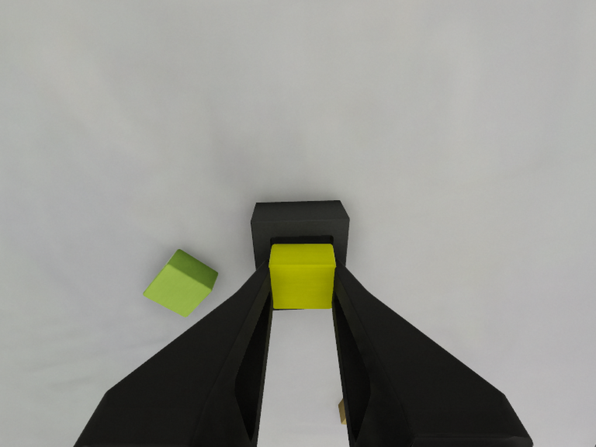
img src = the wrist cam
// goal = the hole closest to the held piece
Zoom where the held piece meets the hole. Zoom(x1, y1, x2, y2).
zoom(240, 150, 370, 280)
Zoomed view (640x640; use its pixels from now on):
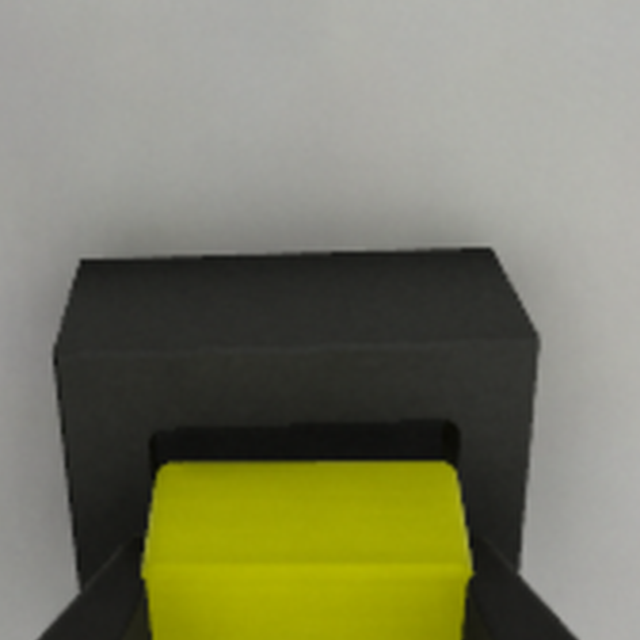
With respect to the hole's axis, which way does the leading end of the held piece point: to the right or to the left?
Right
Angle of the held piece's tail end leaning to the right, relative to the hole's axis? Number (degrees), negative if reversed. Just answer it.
-3.7
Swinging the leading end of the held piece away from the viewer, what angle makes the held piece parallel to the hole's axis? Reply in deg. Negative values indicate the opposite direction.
7.2
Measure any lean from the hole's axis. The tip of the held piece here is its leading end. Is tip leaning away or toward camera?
toward
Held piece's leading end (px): (306, 568)
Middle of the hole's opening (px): (306, 554)
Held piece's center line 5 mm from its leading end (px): (307, 605)
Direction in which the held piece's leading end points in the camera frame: [0.01, -0.56, 0.83]
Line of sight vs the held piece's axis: 43.8°
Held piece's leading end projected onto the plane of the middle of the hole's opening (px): (305, 554)
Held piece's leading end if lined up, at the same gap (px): (307, 569)
